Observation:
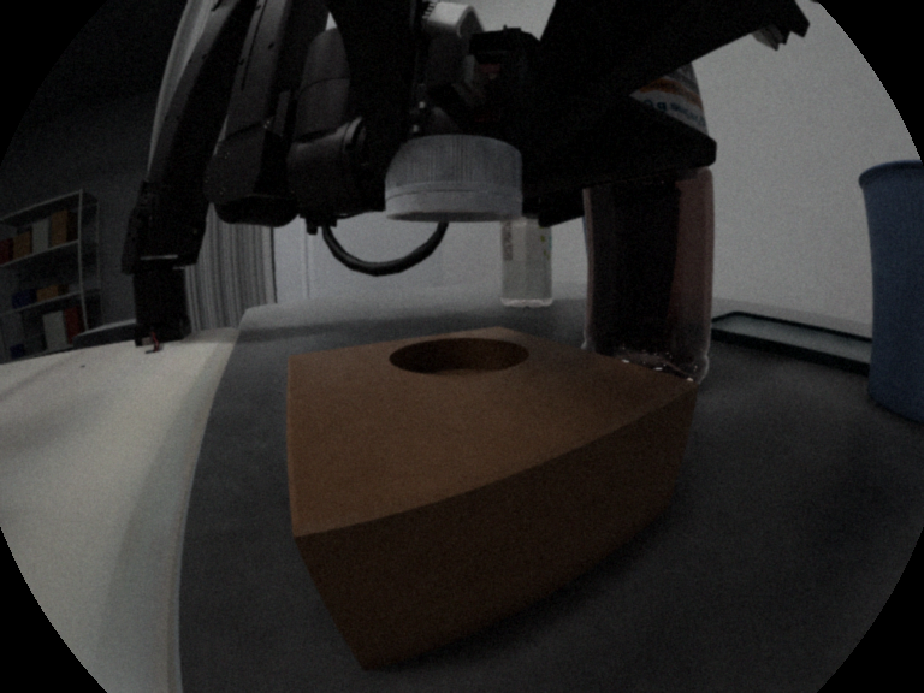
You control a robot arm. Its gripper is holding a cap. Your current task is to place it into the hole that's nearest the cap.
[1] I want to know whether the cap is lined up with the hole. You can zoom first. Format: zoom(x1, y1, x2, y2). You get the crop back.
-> zoom(320, 160, 660, 500)
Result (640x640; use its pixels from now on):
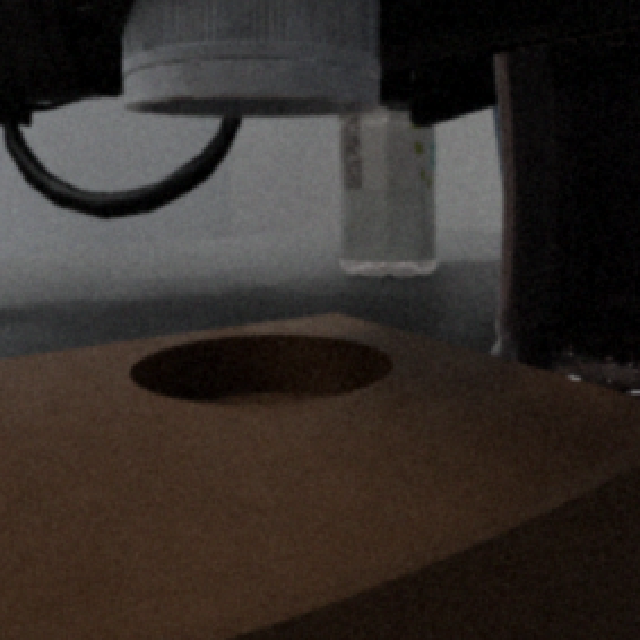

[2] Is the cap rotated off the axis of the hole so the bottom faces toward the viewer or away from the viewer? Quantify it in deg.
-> away, 3°

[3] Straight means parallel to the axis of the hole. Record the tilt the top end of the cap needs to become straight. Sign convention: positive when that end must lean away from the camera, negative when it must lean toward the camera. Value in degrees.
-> 3°

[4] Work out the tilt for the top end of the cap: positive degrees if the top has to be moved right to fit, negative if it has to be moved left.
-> -2°

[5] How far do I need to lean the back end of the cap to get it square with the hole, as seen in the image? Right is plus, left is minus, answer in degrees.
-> -2°

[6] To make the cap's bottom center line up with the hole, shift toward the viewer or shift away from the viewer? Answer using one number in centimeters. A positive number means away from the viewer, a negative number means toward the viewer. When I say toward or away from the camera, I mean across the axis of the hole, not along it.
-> 0.0

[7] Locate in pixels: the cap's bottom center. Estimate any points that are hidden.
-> (251, 108)

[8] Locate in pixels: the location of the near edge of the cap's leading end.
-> (250, 94)

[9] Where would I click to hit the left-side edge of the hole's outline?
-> (132, 367)

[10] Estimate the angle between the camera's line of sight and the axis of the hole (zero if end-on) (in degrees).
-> 75°

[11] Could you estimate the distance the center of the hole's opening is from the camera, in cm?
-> 8.0 cm

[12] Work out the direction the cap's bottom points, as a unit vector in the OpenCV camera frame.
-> [-0.01, 0.96, 0.29]

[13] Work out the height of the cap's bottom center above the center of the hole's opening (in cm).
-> 3.1 cm

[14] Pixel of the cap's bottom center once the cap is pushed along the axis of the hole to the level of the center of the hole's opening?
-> (259, 363)

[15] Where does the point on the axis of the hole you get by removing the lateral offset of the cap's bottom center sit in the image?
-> (252, 108)

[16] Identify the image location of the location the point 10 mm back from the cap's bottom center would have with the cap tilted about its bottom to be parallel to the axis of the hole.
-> (248, 28)
